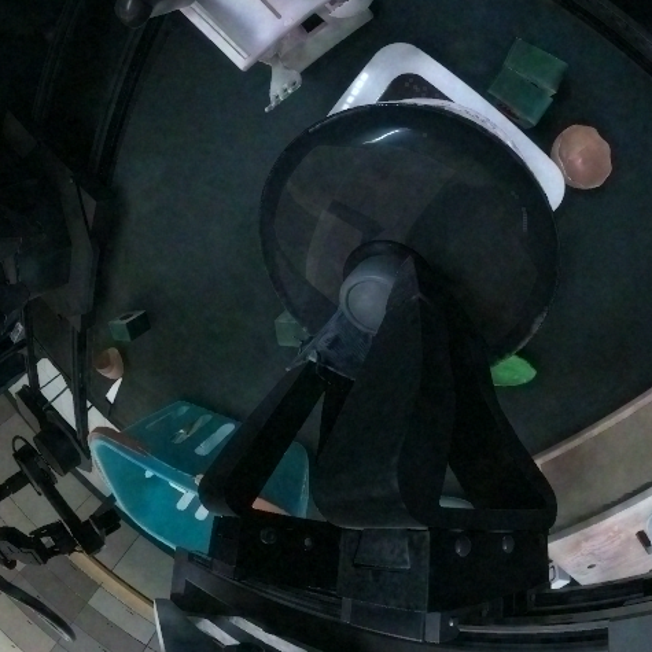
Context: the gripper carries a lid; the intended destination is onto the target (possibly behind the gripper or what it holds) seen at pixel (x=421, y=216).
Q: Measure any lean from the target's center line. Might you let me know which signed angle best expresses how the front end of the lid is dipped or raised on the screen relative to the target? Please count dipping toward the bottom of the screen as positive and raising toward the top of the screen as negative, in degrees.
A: -14°
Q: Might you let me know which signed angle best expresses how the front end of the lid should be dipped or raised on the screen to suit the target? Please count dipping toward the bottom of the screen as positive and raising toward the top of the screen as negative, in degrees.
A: +14°
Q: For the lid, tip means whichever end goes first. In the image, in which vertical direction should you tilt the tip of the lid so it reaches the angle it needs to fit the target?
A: Down
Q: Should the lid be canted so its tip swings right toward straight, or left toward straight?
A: Left
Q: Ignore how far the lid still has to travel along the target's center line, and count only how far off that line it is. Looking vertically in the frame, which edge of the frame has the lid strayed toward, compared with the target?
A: The bottom edge
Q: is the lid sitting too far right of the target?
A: no
